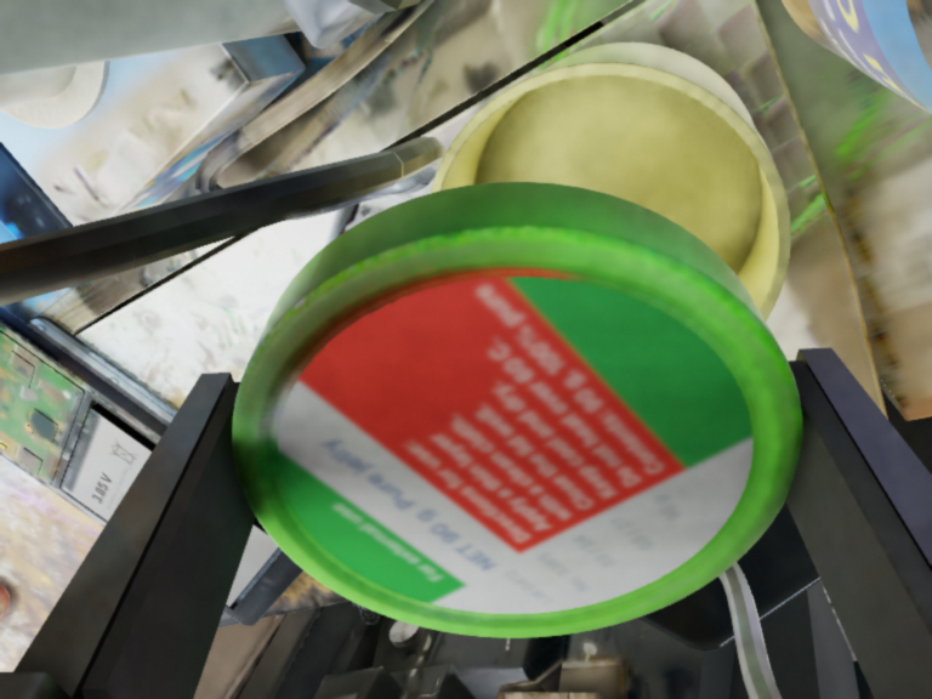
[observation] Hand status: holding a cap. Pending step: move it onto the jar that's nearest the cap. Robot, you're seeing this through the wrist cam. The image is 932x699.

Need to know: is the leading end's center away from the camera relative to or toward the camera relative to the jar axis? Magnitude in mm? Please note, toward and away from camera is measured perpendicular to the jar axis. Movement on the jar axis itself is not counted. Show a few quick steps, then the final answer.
Leading end at [509, 422], jar at [592, 256]
Gap along the axis ≈ 39.7 mm
Pushed straight on, it lands at [557, 304]
Its miss has a component of 56.8 px away from the camera
Scale that way ≈ 4.92 px/mm
Offset = 56.8 / 4.92 = 11.5 mm
Answer: away, 11.5 mm
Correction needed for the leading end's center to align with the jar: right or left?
right
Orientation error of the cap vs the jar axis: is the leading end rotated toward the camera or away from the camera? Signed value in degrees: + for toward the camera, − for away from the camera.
2
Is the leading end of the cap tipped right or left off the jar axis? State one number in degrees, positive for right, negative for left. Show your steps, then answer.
Leading end at [509, 422]
10 mm back along its center line: [511, 474]
If it were straight, that would be at [491, 467]
The difference has a component of 21.3 px right
At about 7.79 px/mm, that's 21.3 / 7.79 = 2.7 mm
Its rear end leans asin(2.7 / 10) = 16° that way, so its leading end points left
Answer: -16
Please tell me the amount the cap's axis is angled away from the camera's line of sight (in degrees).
42°
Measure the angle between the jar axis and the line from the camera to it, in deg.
22°
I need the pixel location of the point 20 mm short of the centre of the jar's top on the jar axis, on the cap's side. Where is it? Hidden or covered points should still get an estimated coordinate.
[576, 302]
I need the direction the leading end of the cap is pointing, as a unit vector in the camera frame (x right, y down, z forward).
[0.03, -0.58, 0.81]
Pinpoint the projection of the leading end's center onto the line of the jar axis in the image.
[554, 366]
